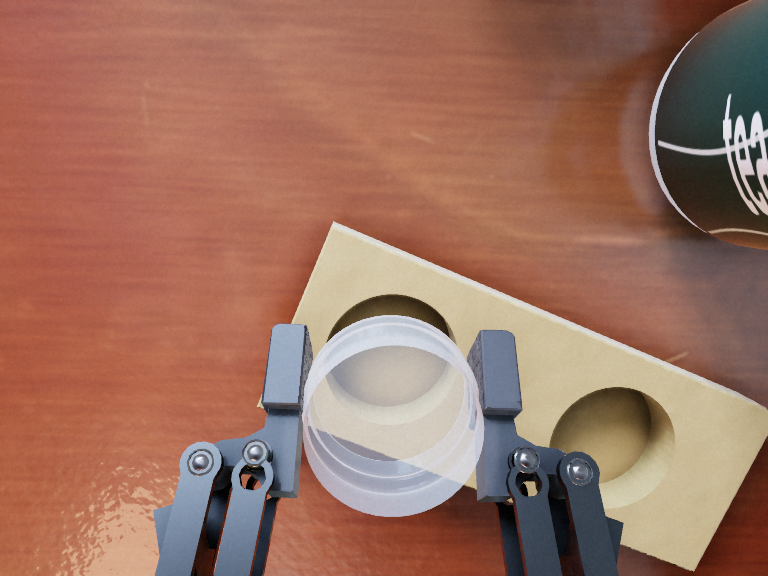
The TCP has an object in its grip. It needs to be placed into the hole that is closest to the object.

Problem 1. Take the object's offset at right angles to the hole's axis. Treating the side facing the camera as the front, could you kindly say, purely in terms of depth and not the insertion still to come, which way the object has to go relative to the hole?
Toward the back
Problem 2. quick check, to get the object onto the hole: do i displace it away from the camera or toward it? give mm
away from the camera, 3.5 mm
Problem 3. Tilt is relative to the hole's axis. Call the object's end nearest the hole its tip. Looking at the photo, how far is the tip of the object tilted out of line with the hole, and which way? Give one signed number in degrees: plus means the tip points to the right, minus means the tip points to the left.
2°
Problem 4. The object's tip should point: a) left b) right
a
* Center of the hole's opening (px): (391, 360)
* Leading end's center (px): (389, 389)
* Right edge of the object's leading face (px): (464, 373)
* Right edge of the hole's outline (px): (457, 346)
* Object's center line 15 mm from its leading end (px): (391, 414)
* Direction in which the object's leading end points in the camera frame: [-0.03, -0.17, 0.99]
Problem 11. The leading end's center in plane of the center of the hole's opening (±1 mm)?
No
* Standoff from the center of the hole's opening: 33.2 mm
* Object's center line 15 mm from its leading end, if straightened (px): (394, 414)
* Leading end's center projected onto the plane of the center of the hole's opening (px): (381, 350)
